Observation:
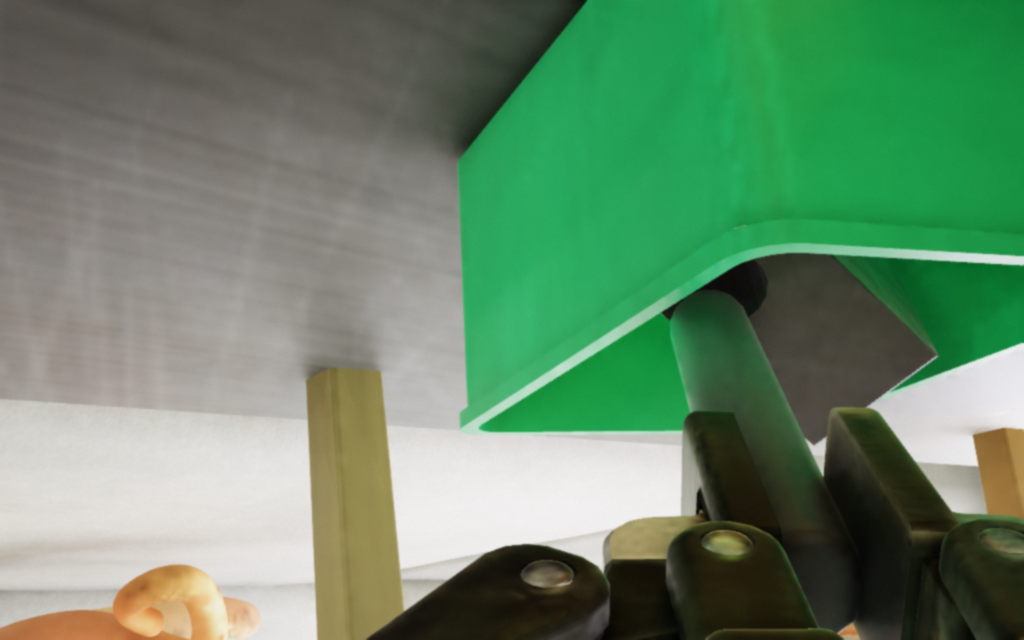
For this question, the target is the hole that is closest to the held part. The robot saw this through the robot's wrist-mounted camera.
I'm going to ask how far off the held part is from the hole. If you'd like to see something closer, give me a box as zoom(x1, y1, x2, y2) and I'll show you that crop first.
zoom(570, 150, 960, 540)
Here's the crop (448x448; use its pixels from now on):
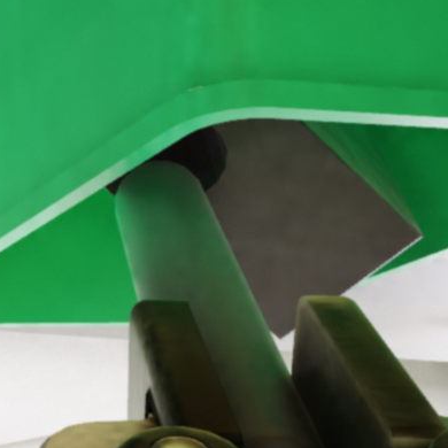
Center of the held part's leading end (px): x=158, y=200
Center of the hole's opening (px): x=178, y=159
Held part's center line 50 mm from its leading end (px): x=197, y=309
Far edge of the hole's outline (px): x=187, y=199
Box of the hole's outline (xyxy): [130, 117, 226, 200]
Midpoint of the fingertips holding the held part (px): x=237, y=373
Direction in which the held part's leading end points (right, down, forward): [0.04, -0.31, 0.95]
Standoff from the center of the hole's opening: 5.8 mm
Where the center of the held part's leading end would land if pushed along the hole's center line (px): x=154, y=183

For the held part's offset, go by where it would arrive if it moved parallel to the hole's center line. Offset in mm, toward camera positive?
-3.9 mm

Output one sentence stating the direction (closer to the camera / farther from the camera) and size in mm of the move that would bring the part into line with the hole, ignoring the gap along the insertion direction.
Move it 3.9 mm closer to the camera.

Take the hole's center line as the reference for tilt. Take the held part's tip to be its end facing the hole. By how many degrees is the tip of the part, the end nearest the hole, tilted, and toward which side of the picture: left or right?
3° to the left

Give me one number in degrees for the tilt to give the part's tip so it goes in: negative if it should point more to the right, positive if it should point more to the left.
-3°

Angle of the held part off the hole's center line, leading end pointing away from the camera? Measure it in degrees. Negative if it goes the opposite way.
13

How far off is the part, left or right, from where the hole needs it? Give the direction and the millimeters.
5.1 mm left

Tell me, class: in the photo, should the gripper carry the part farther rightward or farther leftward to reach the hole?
It should carry it farther rightward.
